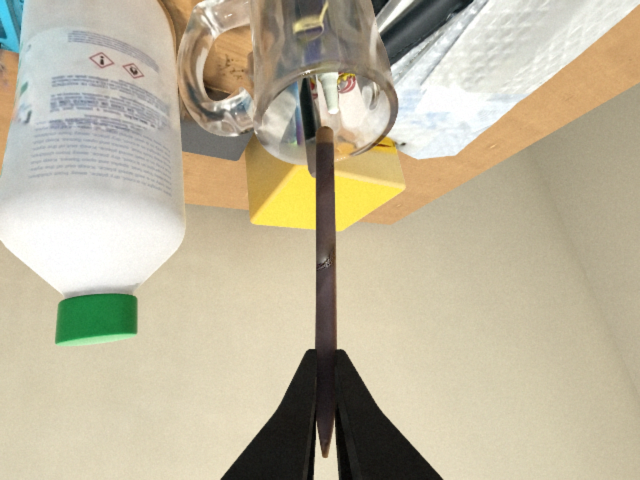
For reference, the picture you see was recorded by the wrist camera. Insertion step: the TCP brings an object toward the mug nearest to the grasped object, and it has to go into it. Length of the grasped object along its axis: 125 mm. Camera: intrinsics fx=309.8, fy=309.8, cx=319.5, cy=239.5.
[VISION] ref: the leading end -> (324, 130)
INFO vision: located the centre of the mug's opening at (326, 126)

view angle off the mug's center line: 51°

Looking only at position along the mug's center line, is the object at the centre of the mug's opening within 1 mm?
no
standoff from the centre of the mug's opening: 13.3 mm
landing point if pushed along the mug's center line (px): (320, 106)
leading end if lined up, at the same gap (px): (330, 148)
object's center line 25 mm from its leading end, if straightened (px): (333, 178)

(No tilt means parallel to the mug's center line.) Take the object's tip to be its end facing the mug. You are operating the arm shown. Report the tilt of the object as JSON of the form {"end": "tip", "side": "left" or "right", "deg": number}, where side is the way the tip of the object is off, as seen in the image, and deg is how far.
{"end": "tip", "side": "right", "deg": 8}

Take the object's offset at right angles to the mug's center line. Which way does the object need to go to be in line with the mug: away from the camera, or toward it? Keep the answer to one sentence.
It needs to go away from the camera.

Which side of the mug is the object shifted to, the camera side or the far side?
The camera side, 14.7 mm.
